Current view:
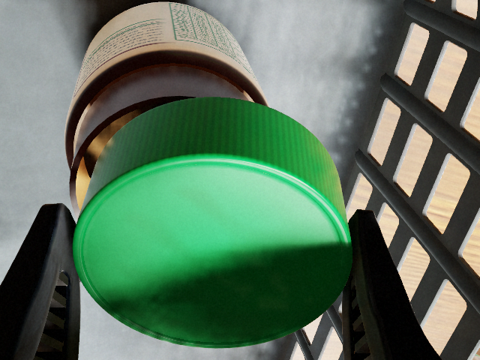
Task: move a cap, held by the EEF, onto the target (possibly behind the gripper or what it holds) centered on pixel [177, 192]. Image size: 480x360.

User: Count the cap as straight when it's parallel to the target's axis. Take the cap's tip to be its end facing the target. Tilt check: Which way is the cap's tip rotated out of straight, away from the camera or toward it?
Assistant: The tip is rotated 5° toward the camera.

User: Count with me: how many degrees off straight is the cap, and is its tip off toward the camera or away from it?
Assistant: 5 degrees, toward the camera.

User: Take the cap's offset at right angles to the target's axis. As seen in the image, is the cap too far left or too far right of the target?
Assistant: Too far right

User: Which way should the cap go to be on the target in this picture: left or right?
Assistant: left

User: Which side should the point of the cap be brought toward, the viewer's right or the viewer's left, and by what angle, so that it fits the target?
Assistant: The viewer's left, 9°

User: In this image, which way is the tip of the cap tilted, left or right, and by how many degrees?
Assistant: Right, 9 degrees

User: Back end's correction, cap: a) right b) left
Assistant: a

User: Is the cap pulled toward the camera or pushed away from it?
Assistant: pushed
